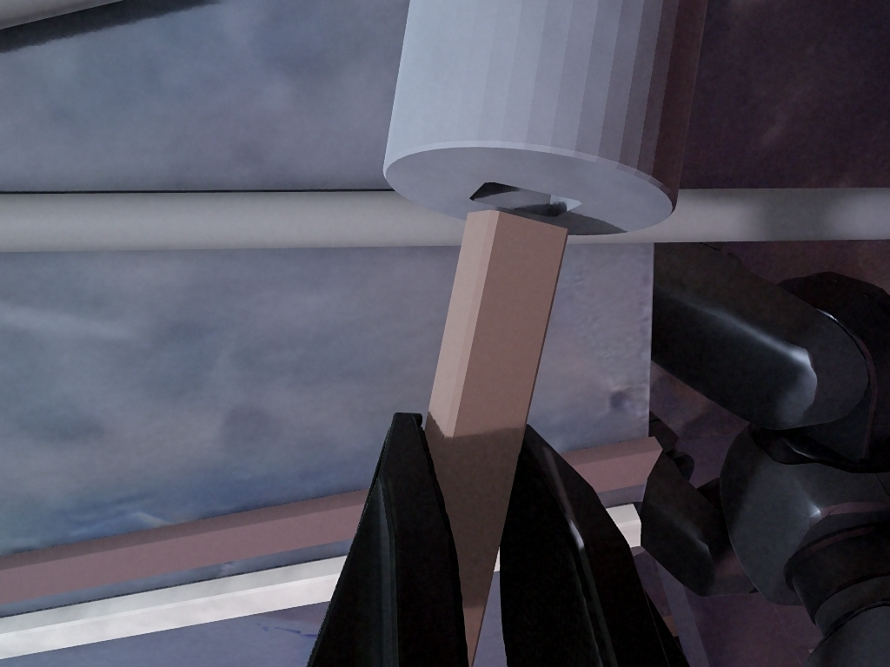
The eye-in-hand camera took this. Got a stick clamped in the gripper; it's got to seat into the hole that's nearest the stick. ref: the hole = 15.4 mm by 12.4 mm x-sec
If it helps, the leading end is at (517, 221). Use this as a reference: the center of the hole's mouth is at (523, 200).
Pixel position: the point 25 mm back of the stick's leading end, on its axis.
(486, 370)
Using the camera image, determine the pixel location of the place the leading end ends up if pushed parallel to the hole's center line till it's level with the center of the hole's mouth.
(520, 203)
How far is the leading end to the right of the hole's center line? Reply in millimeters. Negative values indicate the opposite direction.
-0.4
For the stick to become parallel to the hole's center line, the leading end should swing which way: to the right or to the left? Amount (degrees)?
2.9 degrees left
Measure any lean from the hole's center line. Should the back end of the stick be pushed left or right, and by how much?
Right, 2.9°
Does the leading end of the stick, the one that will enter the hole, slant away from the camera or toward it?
toward
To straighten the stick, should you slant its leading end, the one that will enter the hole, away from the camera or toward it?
away
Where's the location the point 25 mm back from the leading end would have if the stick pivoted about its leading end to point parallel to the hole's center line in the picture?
(493, 373)
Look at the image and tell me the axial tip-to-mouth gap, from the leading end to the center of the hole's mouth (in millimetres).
2.9
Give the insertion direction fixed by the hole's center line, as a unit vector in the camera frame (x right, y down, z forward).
[0.16, -0.99, 0.01]
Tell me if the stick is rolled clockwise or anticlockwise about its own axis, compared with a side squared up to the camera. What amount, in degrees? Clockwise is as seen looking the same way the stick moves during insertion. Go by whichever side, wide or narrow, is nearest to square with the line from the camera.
26.5 degrees clockwise
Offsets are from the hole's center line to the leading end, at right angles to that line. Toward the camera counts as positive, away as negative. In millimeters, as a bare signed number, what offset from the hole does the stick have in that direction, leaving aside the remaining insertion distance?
-1.8
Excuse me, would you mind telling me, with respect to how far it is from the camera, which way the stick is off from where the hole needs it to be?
Too far from the camera
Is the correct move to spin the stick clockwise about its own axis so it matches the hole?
No
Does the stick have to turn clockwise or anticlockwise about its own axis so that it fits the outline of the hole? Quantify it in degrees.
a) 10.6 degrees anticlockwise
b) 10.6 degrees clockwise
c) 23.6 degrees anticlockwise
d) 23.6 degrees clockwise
a
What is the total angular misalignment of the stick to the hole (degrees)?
6.8
